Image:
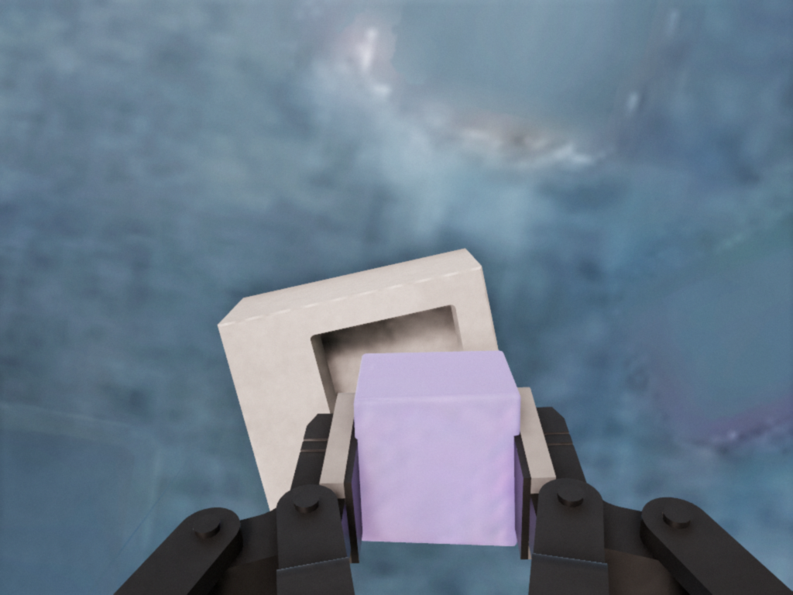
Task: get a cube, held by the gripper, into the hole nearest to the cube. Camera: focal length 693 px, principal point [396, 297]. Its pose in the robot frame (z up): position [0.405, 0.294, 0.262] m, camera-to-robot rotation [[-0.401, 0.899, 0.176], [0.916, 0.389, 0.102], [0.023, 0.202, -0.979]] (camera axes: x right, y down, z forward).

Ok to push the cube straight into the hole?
No. Tilt the cube's tail end 4° right, pivoting on its leading end. Turn it 10° counterclockwise, as seen from its tail end. Shift the cube 9 mm left and 3 mm to the near side. Then slide it straight in.
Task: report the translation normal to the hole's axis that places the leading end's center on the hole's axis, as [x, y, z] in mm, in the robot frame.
[1.9, -9.6, 0.0]
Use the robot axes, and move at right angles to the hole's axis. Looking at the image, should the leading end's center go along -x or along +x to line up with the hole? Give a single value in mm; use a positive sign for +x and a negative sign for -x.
2
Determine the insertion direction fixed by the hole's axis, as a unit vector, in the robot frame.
[0.00, 0.00, -1.00]
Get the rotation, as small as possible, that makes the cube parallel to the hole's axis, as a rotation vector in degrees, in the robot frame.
[-3, -1, 0]
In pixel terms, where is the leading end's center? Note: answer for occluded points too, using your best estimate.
[433, 414]
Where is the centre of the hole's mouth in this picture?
[397, 386]
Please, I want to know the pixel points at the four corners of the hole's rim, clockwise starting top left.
[309, 335], [454, 303], [481, 435], [342, 465]
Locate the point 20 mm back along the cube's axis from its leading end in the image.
[435, 444]
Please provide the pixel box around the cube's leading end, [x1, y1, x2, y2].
[362, 349, 503, 476]
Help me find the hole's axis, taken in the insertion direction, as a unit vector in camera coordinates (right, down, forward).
[-0.02, -0.20, 0.98]
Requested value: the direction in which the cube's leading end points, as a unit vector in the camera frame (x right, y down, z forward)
[0.04, -0.20, 0.98]
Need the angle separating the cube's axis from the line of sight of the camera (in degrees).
21
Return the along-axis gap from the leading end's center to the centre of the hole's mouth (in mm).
17
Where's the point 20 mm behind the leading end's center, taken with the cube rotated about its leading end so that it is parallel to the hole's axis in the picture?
[440, 444]
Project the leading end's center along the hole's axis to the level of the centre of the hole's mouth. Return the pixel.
[429, 393]
